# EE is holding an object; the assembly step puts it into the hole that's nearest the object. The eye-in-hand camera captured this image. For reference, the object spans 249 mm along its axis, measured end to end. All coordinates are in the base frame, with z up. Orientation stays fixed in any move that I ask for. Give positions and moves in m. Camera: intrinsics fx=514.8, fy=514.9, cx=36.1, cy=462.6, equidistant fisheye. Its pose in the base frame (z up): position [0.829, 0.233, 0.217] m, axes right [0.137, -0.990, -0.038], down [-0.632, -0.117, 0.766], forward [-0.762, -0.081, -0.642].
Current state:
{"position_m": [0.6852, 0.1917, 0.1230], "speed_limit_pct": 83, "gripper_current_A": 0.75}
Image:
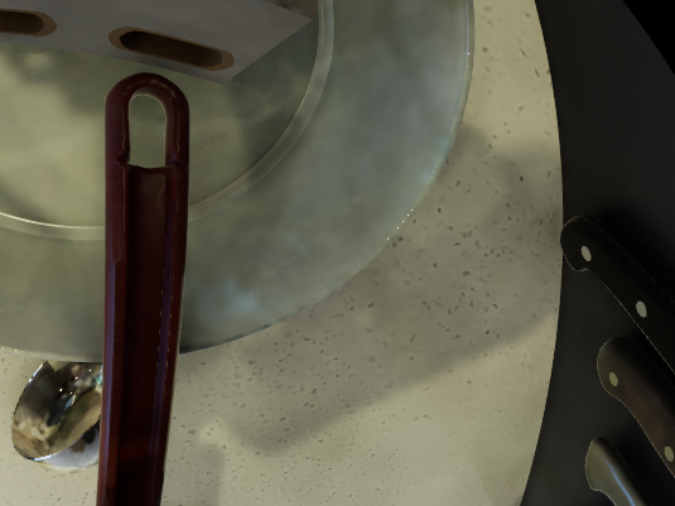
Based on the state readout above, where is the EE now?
[0.6852, 0.1917, 0.1230]
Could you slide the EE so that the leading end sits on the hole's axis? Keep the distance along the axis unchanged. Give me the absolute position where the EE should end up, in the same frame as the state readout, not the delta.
[0.6903, 0.1893, 0.1335]
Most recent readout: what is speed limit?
83%
